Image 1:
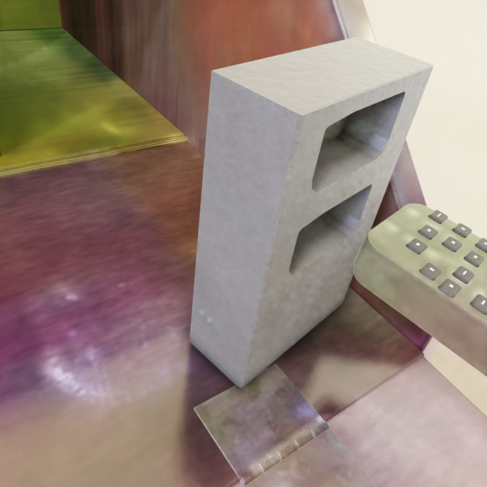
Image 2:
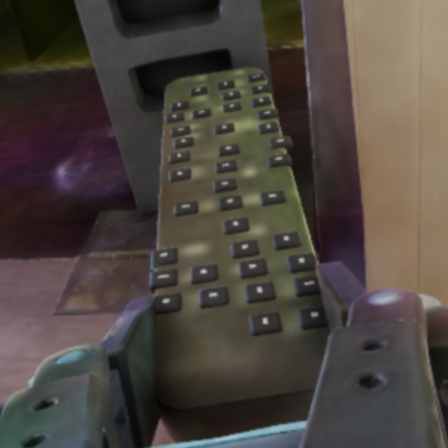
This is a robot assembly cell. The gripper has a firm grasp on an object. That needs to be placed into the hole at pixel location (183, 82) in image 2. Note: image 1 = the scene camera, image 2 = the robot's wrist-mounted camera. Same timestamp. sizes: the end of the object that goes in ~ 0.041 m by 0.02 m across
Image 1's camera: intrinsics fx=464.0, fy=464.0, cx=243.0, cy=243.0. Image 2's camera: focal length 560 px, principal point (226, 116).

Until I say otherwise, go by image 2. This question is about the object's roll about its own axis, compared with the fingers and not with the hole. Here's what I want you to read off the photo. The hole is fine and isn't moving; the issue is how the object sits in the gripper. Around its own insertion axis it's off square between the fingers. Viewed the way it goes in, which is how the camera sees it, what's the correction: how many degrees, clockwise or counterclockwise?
1.8 degrees counterclockwise

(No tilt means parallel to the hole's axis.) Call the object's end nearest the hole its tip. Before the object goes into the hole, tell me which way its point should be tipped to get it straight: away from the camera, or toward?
Away

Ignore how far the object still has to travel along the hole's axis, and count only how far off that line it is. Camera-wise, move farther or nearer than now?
Farther

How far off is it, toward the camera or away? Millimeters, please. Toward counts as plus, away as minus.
+1.4 mm

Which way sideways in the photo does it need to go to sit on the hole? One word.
left

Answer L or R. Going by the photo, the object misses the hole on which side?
R

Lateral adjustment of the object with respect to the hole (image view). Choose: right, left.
Left
